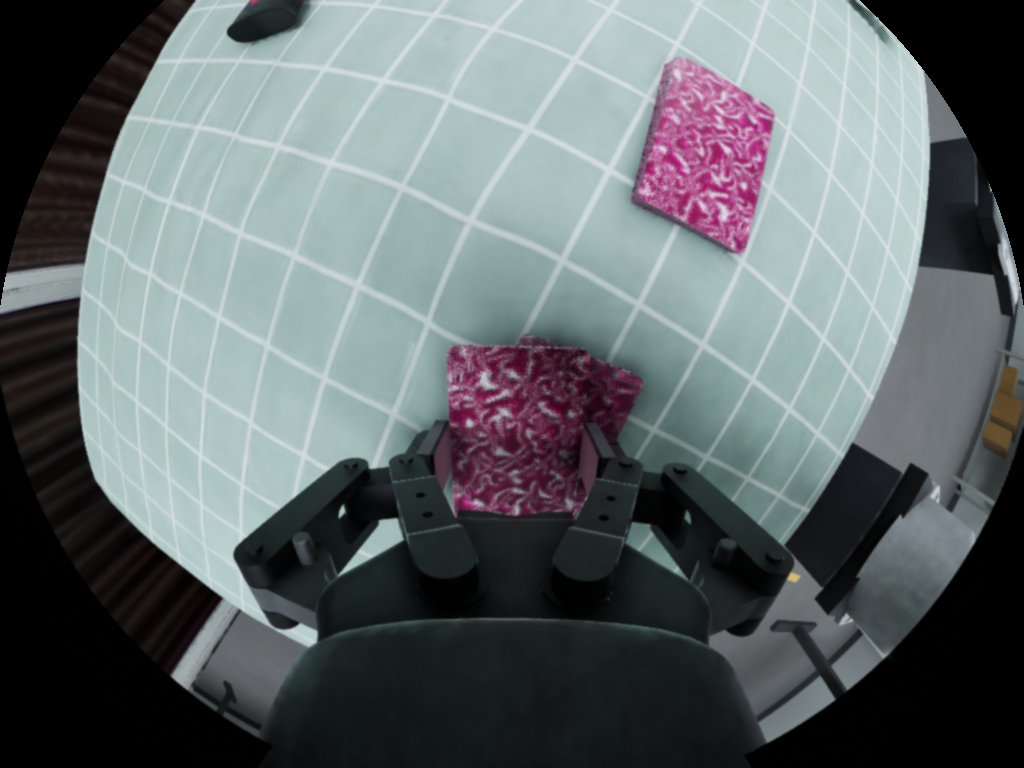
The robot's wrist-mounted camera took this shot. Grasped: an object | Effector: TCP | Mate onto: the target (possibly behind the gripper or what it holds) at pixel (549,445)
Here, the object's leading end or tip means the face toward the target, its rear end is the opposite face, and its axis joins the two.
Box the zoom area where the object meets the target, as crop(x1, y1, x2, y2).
crop(280, 140, 710, 570)
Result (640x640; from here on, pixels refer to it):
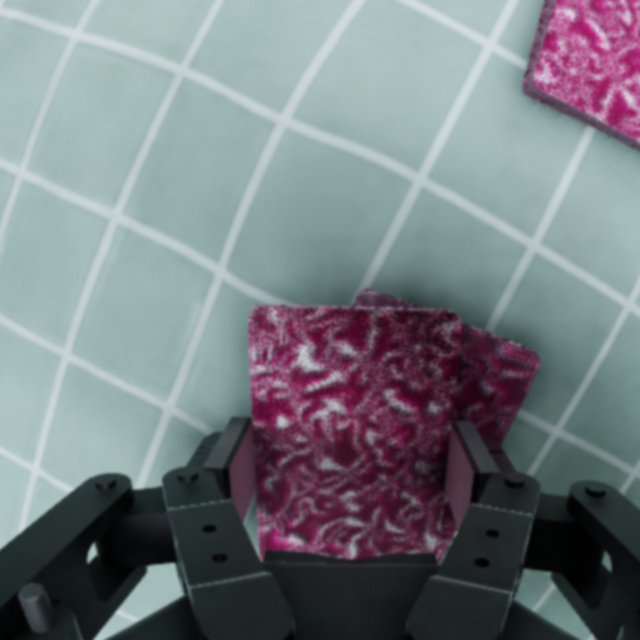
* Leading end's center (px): (350, 452)
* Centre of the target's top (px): (401, 455)
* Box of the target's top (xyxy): [278, 292, 523, 580]
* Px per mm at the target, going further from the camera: 2.9
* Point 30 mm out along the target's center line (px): (413, 504)
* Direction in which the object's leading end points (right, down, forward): [0.01, -0.27, 0.96]
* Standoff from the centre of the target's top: 3.2 mm
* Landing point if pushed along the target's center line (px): (350, 448)
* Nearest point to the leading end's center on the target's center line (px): (402, 459)
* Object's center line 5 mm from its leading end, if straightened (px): (351, 459)

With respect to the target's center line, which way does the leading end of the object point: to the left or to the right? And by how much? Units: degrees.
1° right

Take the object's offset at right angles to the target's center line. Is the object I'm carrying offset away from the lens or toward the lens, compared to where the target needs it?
It's offset toward the lens.

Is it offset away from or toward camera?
Toward

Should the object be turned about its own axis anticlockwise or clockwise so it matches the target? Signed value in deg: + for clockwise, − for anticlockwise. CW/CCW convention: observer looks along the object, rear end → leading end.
+19

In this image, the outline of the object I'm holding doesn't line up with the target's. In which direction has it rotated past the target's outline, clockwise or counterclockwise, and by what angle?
Counterclockwise, 19°.

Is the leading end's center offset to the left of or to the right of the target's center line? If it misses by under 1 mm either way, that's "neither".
Left

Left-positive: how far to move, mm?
-15.0 mm
